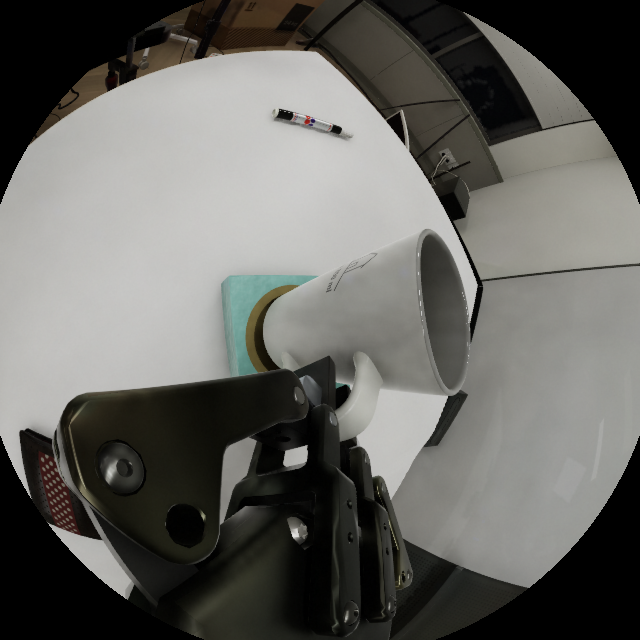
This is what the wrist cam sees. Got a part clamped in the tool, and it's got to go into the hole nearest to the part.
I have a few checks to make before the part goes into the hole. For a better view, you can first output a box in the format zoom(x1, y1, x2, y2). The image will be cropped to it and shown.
zoom(230, 200, 510, 480)
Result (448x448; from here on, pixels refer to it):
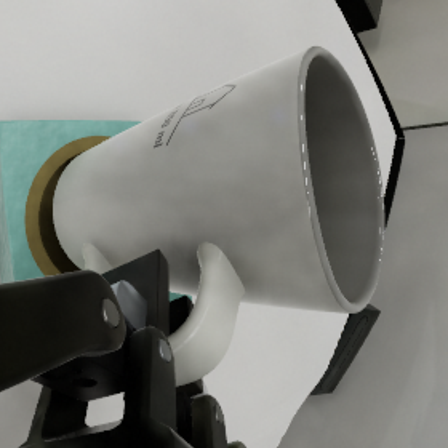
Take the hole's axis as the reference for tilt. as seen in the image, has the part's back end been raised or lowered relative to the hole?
it's been raised.
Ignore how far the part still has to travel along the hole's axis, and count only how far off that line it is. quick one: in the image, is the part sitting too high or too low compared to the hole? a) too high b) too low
a
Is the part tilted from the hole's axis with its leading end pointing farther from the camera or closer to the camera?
Closer
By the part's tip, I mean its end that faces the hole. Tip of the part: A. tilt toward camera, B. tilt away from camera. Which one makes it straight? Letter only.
B
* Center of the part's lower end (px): [110, 212]
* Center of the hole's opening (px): [105, 218]
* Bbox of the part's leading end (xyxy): [51, 148, 157, 278]
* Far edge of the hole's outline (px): [161, 219]
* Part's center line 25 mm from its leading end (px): [141, 208]
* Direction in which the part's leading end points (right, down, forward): [-0.66, 0.13, 0.74]
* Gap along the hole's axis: 8.0 mm
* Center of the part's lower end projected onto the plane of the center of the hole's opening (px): [102, 212]
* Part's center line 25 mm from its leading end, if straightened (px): [136, 213]
